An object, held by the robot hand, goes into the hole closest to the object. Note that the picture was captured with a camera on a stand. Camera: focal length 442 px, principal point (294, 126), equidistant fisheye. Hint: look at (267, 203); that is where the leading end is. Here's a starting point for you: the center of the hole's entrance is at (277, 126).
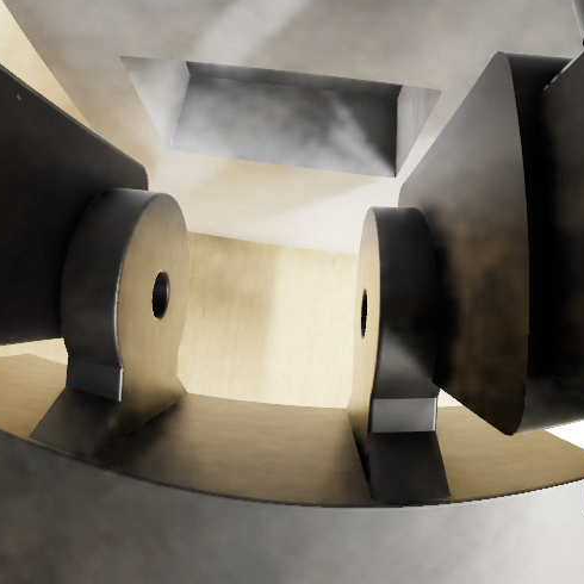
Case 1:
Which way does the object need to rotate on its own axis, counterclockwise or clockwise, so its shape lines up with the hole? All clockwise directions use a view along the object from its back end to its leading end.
clockwise
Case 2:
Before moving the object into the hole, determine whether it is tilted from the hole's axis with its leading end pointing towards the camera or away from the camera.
towards
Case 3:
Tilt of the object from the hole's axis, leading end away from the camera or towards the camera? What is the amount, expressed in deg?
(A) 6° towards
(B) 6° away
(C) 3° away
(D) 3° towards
A
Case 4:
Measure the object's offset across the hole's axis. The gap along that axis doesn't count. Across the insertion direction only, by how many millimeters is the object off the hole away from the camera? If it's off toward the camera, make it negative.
-2.3 mm
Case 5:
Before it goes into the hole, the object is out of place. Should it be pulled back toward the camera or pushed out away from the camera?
Pushed out
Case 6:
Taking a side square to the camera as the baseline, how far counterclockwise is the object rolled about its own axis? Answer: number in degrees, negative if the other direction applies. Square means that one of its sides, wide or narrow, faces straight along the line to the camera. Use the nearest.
7
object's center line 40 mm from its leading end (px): (242, 526)
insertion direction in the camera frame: [0.13, -0.87, 0.48]
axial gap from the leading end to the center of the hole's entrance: 11.4 mm
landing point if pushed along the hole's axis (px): (281, 118)
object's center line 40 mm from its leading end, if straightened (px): (215, 539)
